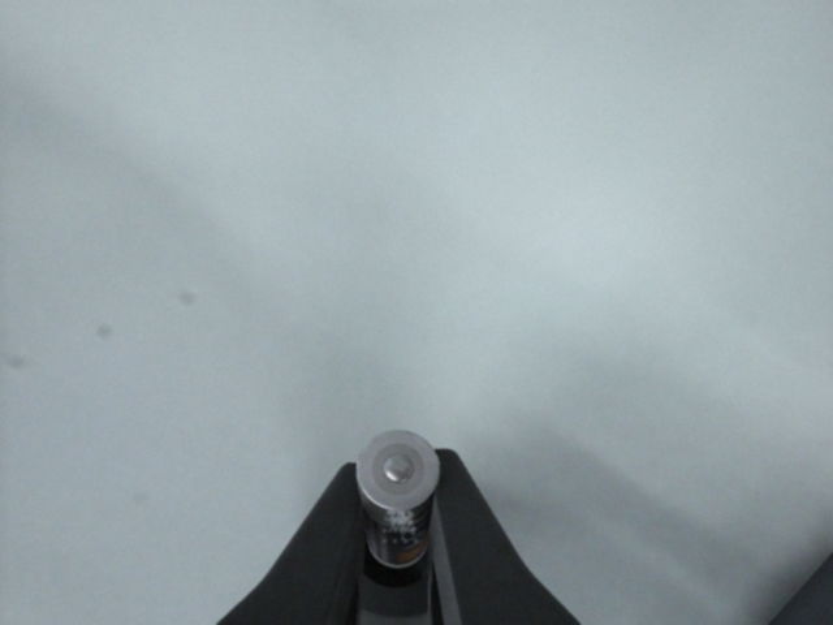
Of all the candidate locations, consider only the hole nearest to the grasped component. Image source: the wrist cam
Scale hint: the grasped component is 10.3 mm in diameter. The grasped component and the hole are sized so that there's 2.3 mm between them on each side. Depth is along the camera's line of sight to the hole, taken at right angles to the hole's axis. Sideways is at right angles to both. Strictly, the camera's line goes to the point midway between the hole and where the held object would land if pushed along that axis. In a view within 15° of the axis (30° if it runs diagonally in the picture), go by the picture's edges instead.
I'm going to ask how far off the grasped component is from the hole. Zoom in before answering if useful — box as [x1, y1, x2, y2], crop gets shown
[240, 335, 530, 625]
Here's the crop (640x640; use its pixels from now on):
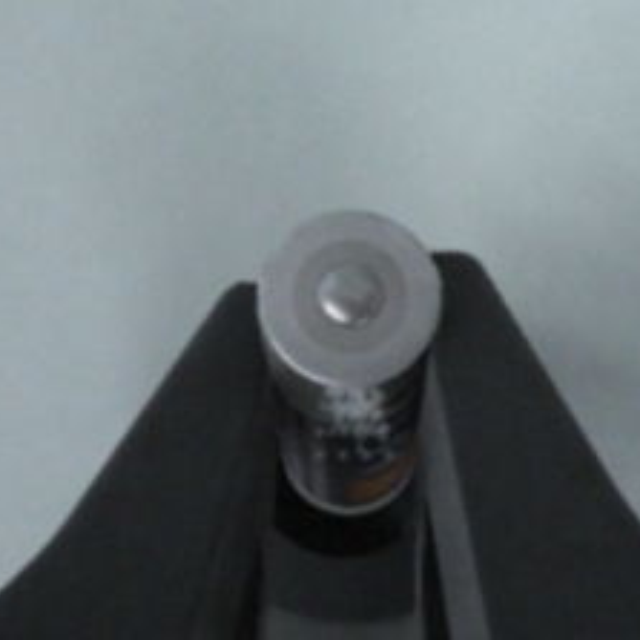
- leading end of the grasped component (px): (349, 447)
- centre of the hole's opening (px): (339, 464)
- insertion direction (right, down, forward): [-0.22, 0.66, 0.72]
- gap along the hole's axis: 3 mm
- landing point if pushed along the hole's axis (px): (342, 463)
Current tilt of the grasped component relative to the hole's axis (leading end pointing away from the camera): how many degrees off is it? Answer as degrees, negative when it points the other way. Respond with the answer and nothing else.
19
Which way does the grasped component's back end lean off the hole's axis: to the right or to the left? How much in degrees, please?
4 degrees left
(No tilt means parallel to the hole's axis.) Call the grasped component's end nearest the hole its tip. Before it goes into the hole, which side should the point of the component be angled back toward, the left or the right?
It should be angled back toward the left.
